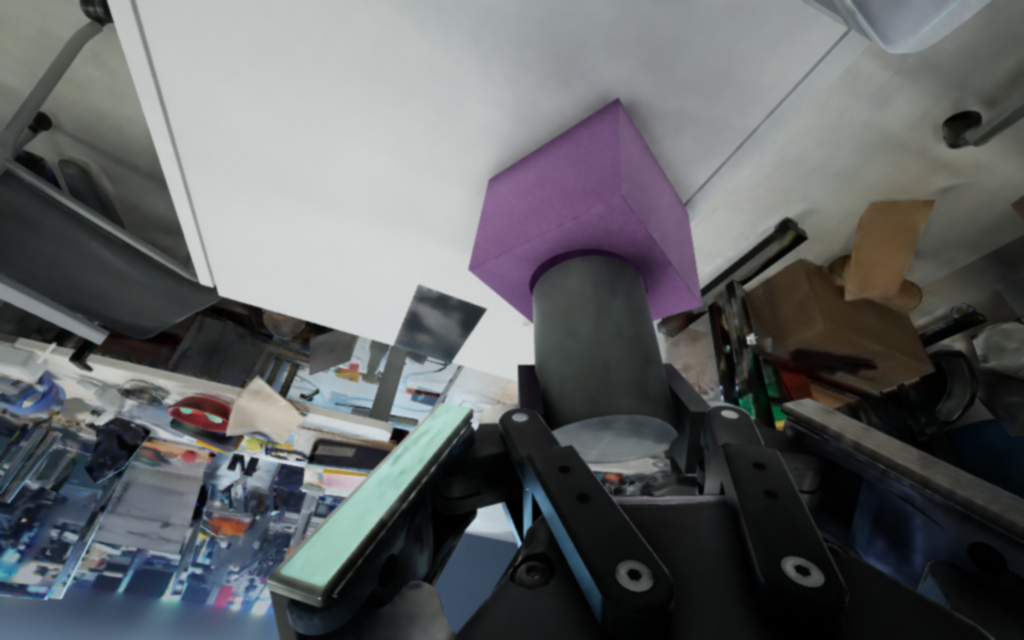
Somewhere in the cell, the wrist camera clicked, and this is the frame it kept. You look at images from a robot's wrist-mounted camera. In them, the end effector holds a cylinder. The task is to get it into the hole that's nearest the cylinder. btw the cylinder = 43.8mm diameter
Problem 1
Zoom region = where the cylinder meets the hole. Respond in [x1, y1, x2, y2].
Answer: [380, 150, 760, 530]
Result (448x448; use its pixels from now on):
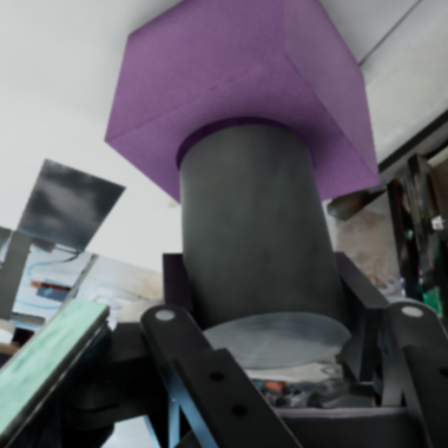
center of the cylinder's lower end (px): [244, 167]
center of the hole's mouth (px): [244, 164]
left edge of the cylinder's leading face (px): [179, 172]
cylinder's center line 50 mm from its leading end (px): [263, 303]
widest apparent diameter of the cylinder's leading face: 132 px
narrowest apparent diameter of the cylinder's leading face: 81 px
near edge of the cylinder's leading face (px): [245, 122]
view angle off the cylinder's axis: 51°
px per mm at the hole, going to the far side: 1.8
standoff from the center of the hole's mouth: 3.4 mm
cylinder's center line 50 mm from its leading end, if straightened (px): [240, 303]
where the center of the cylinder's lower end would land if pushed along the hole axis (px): [244, 159]

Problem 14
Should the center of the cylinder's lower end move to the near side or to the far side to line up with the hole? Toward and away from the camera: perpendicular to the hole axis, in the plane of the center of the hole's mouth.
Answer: far side

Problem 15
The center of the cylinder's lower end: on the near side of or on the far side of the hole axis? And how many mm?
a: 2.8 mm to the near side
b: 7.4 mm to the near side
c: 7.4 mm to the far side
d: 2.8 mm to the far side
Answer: a

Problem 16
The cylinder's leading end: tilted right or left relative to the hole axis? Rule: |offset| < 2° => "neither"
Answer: left
